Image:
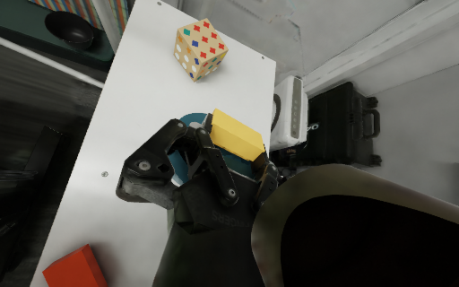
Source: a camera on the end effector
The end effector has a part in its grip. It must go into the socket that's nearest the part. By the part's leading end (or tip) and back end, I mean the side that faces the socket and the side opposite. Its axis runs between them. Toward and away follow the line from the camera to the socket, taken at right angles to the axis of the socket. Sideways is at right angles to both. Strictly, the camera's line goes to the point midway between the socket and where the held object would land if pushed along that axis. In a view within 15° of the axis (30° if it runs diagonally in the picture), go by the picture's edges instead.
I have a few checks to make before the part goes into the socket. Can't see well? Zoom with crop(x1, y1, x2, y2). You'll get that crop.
crop(170, 90, 270, 190)
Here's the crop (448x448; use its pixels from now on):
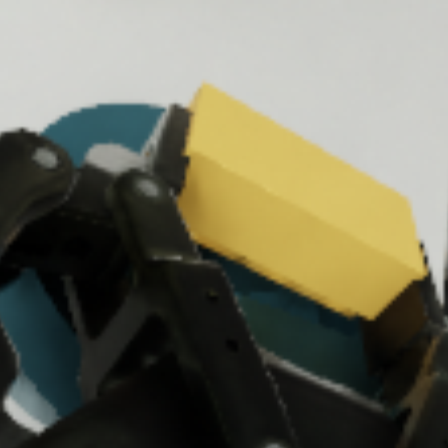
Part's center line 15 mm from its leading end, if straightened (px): [292, 200]
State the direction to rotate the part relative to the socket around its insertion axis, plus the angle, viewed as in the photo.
counterclockwise, 6°
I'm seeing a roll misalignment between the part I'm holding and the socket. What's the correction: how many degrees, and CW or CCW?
6° CCW
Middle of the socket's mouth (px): [250, 255]
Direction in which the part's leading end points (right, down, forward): [-0.53, 0.65, 0.54]
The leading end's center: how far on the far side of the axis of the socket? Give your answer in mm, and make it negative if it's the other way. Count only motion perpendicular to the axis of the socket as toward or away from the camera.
-1.6
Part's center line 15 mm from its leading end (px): [293, 201]
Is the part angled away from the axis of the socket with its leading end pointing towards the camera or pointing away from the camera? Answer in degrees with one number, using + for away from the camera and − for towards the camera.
0
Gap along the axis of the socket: 6.7 mm
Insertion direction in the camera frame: [-0.53, 0.66, 0.53]
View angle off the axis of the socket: 56°
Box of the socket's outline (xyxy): [132, 170, 358, 339]
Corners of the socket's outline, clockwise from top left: [141, 170], [340, 257], [358, 339], [132, 253]
